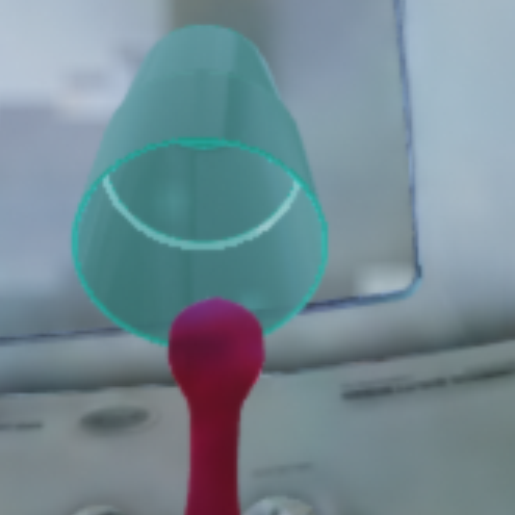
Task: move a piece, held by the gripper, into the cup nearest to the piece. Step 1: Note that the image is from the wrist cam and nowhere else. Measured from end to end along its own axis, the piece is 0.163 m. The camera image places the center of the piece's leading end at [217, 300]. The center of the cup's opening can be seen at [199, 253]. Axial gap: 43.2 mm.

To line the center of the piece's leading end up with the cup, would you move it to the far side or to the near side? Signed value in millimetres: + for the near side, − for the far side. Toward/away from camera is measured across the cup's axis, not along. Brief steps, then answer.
Leading end at [217, 300], cup at [199, 253]
Gap along the axis ≈ 43.2 mm
Pushed straight in, it lands at [218, 219]
Its miss has a component of 33.4 px to the near side
Scale that way ≈ 2.53 px/mm
Offset = 33.4 / 2.53 = 13.2 mm
So: -13.2
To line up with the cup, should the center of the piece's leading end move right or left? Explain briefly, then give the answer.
Leading end at [217, 300], cup at [199, 253]
Gap along the axis ≈ 43.2 mm
Pushed straight in, it lands at [218, 219]
Its miss has a component of 17.6 px right
Scale that way ≈ 3.04 px/mm
Offset = 17.6 / 3.04 = 5.8 mm
So: Left
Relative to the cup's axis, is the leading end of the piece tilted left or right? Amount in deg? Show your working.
Leading end at [217, 300]
50 mm back along its center line: [214, 414]
If it were straight, that would be at [216, 427]
The difference has a component of 3.4 px left
At about 4.29 px/mm, that's 3.4 / 4.29 = 0.8 mm
Its rear end leans asin(0.8 / 50) = 1° that way, so its leading end points right
So: 1° right
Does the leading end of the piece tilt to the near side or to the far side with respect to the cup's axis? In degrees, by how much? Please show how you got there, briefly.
If it were straight, the piece would be seen about 38° from end-on
It's seen about 33° from end-on
Its rear end leans 38 - 33 = 5° to the near side, so its leading end points to the far side
So: 5° to the far side
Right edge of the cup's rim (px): [323, 254]
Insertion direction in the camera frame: [0.04, -0.40, 0.92]
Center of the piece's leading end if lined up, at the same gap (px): [196, 335]
